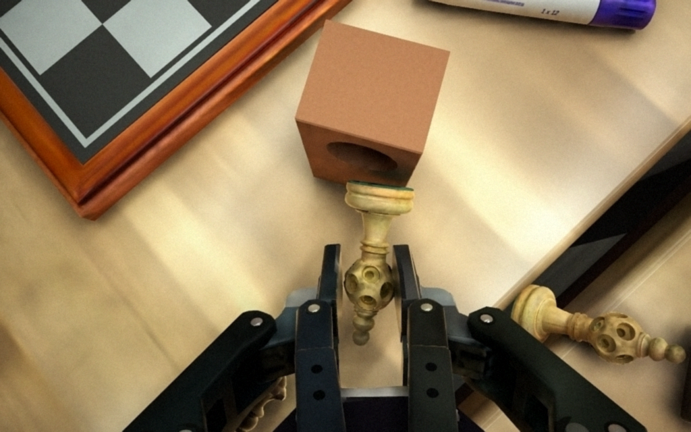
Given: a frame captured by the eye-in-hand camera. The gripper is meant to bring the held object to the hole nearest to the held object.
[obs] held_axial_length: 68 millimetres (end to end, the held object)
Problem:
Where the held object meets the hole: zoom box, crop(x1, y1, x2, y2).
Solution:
crop(200, 30, 530, 360)
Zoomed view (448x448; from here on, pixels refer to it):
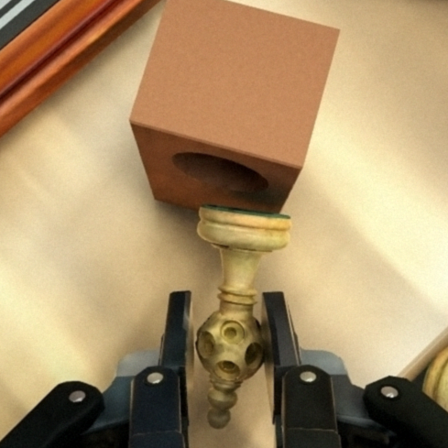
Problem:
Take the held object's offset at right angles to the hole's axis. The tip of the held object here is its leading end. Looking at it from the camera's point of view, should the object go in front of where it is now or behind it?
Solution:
front
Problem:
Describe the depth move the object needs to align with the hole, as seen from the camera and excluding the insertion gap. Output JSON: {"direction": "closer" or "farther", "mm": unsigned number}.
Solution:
{"direction": "closer", "mm": 11.8}
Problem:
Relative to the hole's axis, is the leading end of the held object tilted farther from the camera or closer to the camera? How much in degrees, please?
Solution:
closer, 14.1°
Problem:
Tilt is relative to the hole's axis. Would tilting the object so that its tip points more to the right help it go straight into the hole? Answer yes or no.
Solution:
yes
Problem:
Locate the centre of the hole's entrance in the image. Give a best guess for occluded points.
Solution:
(219,173)
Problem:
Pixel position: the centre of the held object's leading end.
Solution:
(246,209)
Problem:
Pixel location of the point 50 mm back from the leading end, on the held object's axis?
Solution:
(225,372)
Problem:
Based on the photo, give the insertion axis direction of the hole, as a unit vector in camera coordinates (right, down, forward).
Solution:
[0.28, -0.95, 0.15]
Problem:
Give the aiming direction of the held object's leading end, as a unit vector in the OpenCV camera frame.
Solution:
[0.12, -0.99, -0.09]
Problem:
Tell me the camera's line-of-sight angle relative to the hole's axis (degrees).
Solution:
74.3°
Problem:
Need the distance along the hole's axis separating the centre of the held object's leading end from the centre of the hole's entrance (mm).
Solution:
5.2 mm
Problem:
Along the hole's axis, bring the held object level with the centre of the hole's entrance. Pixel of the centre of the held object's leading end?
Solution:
(250,193)
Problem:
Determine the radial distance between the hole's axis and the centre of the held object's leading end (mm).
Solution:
15.7 mm
